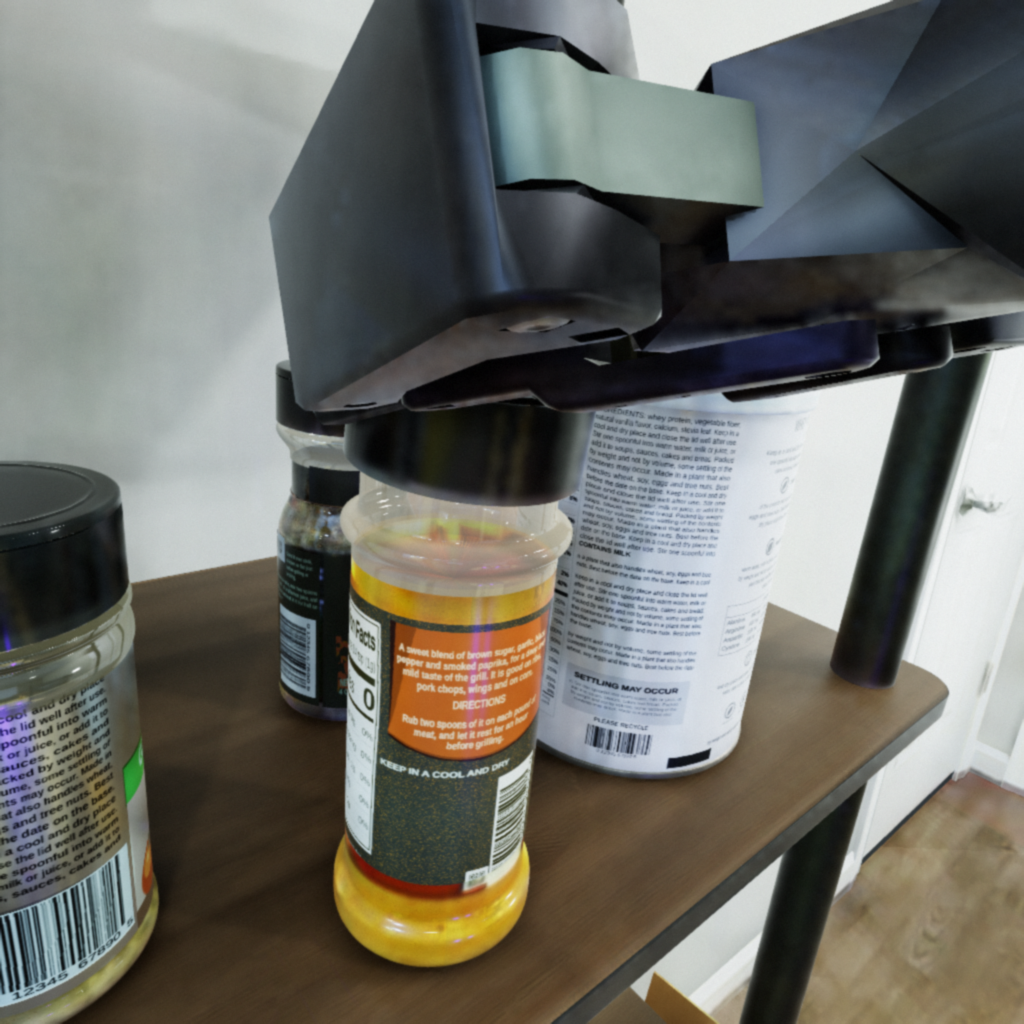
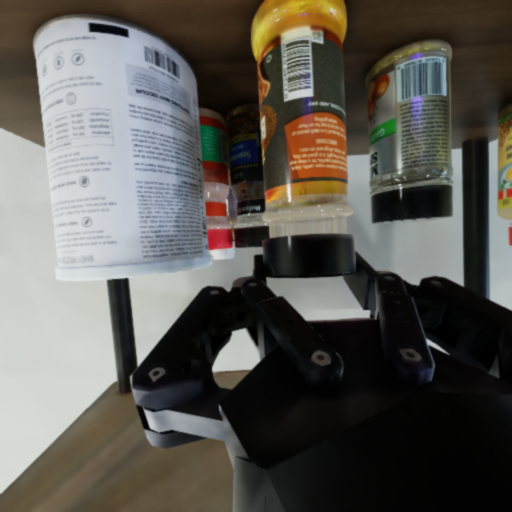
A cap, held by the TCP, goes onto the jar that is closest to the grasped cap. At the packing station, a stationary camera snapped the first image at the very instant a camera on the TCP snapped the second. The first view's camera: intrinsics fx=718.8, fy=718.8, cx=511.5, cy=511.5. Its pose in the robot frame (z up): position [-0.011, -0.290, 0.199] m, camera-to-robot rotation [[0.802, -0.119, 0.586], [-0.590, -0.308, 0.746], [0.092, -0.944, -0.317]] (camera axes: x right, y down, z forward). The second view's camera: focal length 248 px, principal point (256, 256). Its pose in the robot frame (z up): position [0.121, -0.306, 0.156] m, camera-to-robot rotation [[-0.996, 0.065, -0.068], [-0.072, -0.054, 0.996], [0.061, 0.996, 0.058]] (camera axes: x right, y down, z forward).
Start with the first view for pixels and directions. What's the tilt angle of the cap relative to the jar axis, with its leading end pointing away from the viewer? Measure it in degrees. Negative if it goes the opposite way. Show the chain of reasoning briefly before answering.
If it were straight, the cap would be seen about 75° from end-on
It's seen about 72° from end-on
Its back end leans 75 - 72 = 3° toward the viewer, so its leading end points away from the viewer
=> 3

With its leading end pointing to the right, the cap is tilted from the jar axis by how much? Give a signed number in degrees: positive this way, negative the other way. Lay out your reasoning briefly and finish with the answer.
Leading end at (464, 461)
10 mm back along its center line: (470, 419)
If it were straight, that would be at (467, 418)
The difference has a component of 3.0 px to the right
At about 4.42 px/mm, that's 3.0 / 4.42 = 0.7 mm
Its back end leans asin(0.7 / 10) = 4° that way, so its leading end points to the left
=> -4

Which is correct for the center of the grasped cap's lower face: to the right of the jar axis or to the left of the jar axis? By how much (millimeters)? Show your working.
Leading end at (464, 461), jar at (458, 507)
Gap along the axis ≈ 11.4 mm
Pushed straight on, it lands at (460, 507)
Its miss has a component of 2.0 px to the right
Scale that way ≈ 4.24 px/mm
Offset = 2.0 / 4.24 = 0.5 mm
=> Right, 0.5 mm
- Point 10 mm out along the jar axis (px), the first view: (461, 466)
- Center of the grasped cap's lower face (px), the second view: (306, 238)
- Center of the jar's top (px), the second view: (306, 220)
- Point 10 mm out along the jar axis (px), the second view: (307, 236)
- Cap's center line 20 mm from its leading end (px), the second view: (308, 271)
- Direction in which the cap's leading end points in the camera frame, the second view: [-0.04, -1.00, 0.03]
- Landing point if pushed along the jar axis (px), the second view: (305, 220)

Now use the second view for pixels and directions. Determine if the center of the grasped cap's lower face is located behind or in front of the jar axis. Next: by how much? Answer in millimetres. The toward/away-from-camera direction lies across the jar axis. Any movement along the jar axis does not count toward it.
In front, 0.3 mm
